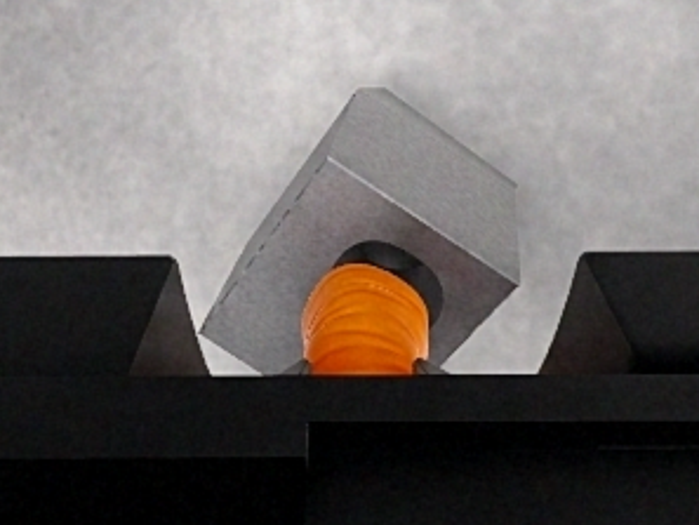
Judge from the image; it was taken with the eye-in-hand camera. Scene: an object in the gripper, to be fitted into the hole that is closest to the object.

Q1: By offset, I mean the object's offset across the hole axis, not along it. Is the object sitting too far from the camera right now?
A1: No

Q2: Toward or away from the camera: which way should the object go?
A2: Away from the camera

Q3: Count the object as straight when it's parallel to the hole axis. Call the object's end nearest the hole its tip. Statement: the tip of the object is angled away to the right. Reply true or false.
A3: false

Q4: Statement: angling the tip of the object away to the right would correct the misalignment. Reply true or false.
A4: true

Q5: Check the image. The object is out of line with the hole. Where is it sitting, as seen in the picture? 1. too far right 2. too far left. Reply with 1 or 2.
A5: 2

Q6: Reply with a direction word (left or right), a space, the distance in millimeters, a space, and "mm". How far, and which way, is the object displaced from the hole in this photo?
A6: left 3.2 mm

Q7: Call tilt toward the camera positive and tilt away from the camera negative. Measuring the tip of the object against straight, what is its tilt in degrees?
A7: -8°
